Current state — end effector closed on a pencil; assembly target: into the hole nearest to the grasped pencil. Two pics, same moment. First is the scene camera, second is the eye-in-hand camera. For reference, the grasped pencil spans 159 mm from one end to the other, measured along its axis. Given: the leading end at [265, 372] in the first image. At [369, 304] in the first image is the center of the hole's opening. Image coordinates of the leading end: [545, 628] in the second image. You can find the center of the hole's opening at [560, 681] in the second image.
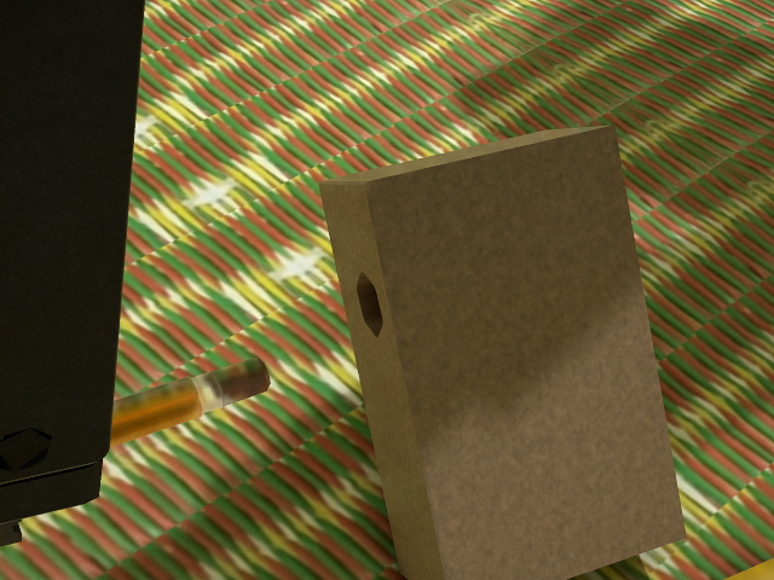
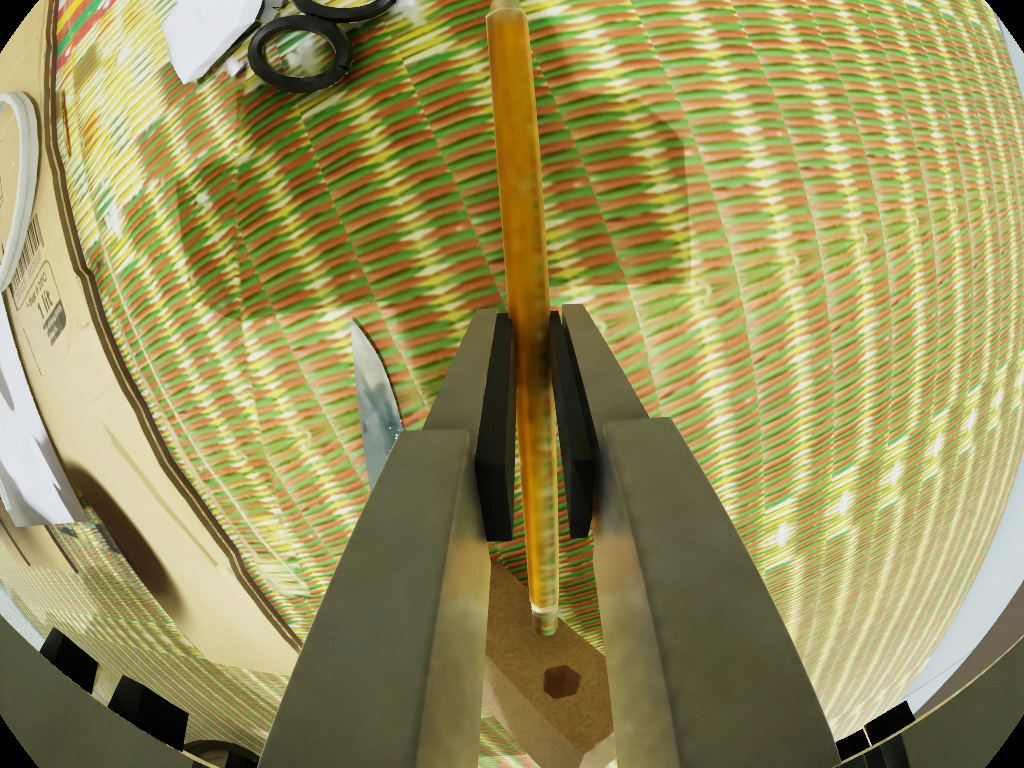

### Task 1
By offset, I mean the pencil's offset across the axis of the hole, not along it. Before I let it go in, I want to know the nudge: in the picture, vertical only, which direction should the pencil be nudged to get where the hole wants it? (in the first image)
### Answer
Up
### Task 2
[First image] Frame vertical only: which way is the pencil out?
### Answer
Toward the bottom
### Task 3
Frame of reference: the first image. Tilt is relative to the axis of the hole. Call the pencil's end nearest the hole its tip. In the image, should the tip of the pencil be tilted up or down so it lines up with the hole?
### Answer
down
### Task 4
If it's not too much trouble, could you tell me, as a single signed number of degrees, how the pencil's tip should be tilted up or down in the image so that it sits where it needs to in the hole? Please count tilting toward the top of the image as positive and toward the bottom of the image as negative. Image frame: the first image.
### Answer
-3°
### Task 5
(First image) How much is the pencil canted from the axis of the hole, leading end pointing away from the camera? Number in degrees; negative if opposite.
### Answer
1
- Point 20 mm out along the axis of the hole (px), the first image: [272, 329]
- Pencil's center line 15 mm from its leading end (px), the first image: [190, 397]
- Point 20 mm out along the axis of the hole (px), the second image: [565, 649]
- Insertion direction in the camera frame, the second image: [0.02, 0.94, 0.35]
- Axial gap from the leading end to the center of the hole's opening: 23 mm
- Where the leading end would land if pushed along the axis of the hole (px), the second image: [543, 668]
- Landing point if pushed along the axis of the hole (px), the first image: [378, 342]
